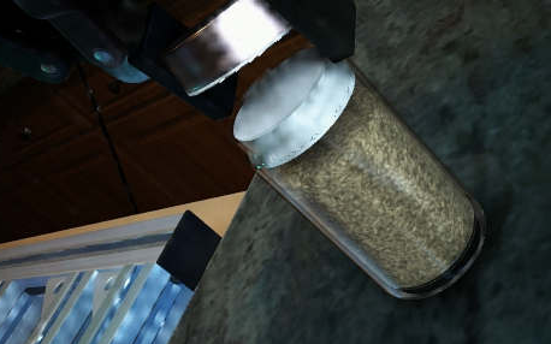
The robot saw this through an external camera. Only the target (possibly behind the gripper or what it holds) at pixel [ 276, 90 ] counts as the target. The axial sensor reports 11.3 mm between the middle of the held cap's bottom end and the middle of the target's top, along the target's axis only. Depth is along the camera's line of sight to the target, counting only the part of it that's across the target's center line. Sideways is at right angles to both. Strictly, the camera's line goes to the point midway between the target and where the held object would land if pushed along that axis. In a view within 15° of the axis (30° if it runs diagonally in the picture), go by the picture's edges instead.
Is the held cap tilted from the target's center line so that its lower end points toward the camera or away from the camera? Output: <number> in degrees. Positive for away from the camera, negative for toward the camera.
-11

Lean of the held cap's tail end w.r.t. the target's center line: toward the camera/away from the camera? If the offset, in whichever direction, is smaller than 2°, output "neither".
away

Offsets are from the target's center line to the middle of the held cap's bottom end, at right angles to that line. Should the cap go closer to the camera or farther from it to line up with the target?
Closer

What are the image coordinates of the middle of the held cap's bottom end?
(250, 51)

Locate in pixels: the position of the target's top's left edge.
(227, 138)

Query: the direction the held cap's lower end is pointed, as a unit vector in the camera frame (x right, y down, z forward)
[0.57, 0.76, 0.30]

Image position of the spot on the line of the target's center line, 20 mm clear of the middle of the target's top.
(229, 41)

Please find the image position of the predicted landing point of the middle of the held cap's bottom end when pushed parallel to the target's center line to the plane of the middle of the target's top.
(275, 77)

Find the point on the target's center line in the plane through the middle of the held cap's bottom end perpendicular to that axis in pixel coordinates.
(250, 63)

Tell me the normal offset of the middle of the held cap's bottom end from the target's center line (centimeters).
0.9 cm
